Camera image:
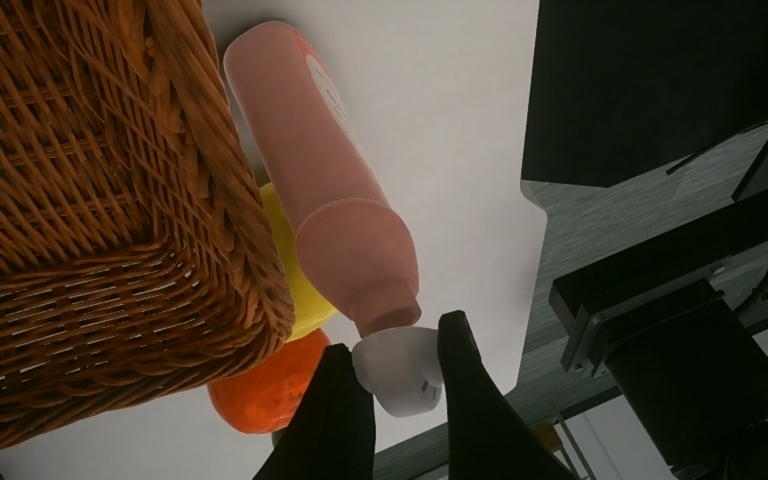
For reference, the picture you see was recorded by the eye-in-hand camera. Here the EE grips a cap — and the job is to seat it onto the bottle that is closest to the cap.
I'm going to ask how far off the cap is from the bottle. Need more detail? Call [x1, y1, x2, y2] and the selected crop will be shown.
[320, 280, 490, 450]
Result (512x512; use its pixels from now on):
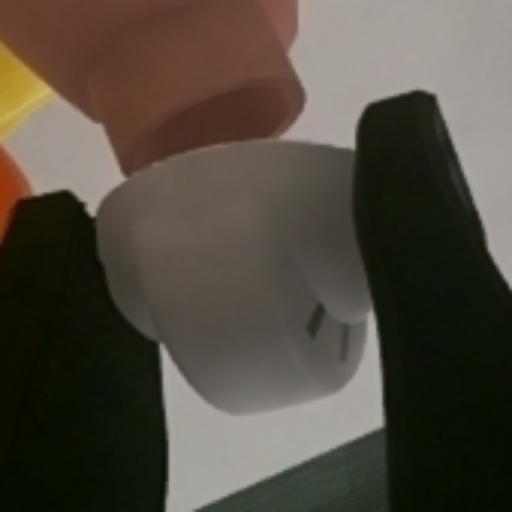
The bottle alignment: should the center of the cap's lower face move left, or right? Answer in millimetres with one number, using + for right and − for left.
-0.2
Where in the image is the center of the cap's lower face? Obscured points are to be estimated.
[245, 197]
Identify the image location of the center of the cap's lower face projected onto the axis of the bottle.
[240, 192]
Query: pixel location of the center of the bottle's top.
[214, 133]
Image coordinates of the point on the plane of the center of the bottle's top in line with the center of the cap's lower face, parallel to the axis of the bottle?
[219, 139]
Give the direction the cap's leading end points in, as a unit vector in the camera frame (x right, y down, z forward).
[-0.10, -0.85, 0.52]
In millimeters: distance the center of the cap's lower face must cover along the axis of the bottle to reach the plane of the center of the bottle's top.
6.5 mm
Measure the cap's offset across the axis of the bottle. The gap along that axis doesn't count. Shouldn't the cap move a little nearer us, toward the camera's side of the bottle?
Yes
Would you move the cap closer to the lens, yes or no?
Yes
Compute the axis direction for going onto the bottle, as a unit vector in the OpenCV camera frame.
[-0.37, -0.78, 0.51]
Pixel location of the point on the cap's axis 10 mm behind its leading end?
[258, 300]
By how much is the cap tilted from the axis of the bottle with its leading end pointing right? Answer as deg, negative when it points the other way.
16
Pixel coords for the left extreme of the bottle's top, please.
[121, 174]
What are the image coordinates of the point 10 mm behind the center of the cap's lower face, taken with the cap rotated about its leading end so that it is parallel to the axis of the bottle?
[287, 292]
